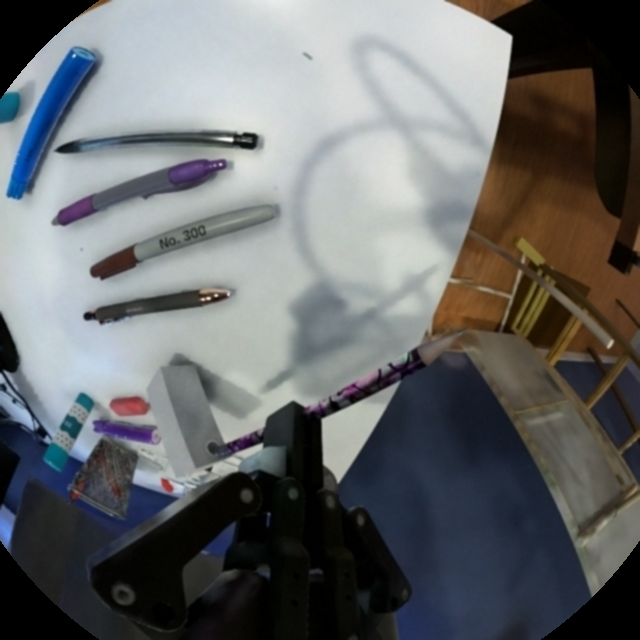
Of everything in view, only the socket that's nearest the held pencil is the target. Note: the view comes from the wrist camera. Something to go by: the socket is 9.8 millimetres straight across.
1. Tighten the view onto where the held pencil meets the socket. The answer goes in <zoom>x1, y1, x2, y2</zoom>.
<zoom>170, 420, 270, 520</zoom>
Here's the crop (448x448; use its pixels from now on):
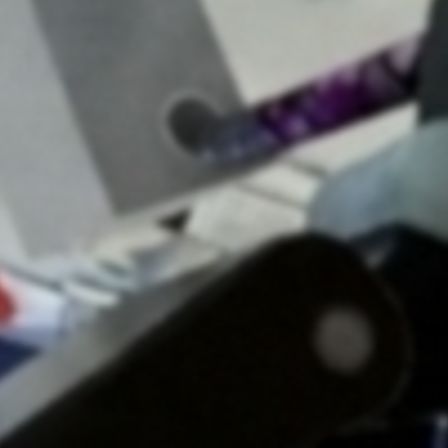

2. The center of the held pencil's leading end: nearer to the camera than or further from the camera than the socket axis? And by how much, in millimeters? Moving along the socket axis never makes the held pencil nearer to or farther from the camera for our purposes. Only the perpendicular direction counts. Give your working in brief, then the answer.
Leading end at [221, 146], socket at [195, 125]
Gap along the axis ≈ 6.6 mm
Pushed straight in, it lands at [202, 156]
Its miss has a component of 10.0 px nearer to the camera
Scale that way ≈ 5.23 px/mm
Offset = 10.0 / 5.23 = 1.9 mm
Answer: 1.9 mm nearer

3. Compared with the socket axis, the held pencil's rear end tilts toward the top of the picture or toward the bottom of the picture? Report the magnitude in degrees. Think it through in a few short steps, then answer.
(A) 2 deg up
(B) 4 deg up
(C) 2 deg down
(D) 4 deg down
Leading end at [221, 146]
30 mm back along its center line: [320, 107]
If it were straight, that would be at [320, 90]
The difference has a component of 15.0 px toward the bottom of the picture
At about 7.46 px/mm, that's 15.0 / 7.46 = 2.0 mm
Its rear end leans asin(2.0 / 30) = 4° that way, so its leading end points toward the top of the picture
Answer: D

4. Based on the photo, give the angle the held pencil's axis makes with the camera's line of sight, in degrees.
29

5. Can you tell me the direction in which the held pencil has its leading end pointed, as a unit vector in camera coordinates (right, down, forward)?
[-0.71, 0.53, 0.47]

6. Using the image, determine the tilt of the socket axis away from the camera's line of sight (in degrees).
31

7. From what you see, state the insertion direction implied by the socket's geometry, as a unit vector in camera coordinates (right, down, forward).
[-0.70, 0.59, 0.41]
